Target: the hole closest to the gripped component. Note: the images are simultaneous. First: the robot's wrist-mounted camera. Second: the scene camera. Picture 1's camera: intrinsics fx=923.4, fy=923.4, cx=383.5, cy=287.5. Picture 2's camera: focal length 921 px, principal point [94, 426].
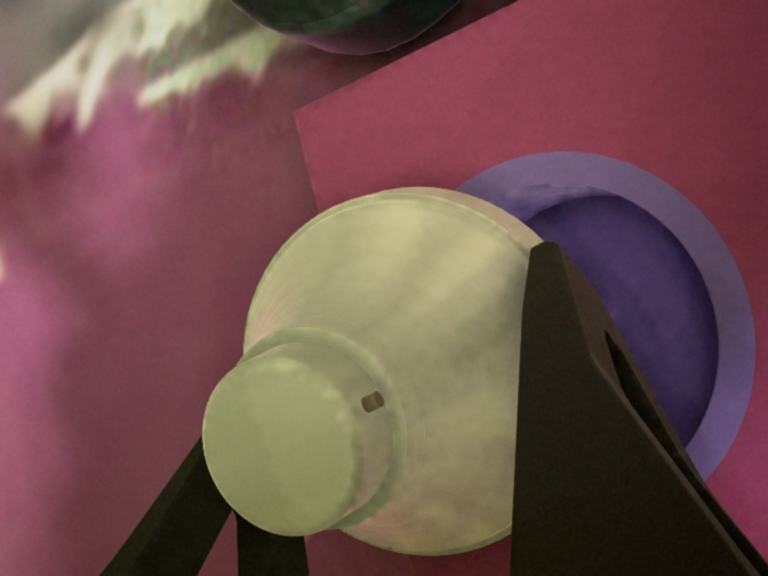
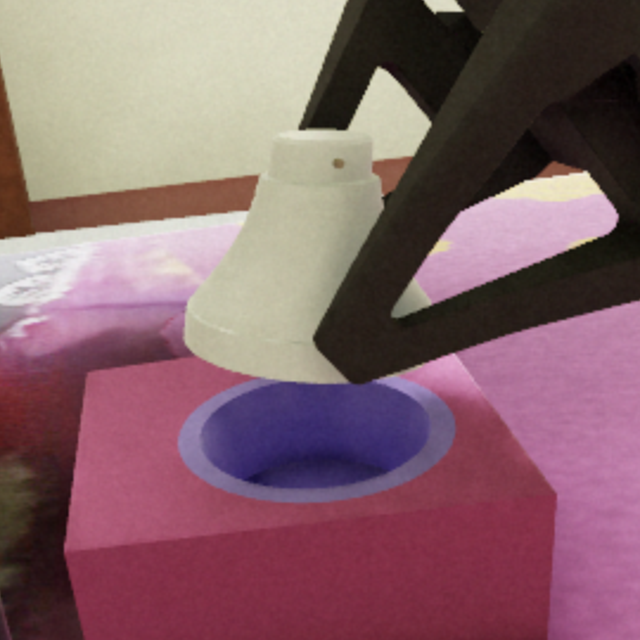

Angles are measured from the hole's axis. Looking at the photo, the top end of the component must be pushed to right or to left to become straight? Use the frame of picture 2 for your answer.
left
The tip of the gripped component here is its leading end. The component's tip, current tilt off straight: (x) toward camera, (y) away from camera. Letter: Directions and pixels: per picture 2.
x
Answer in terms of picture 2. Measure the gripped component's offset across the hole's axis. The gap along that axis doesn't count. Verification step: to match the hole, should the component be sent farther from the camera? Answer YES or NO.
YES
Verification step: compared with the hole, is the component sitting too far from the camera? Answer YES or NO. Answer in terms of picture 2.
NO
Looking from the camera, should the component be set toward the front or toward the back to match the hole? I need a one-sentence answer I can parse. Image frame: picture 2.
It should be set toward the back.
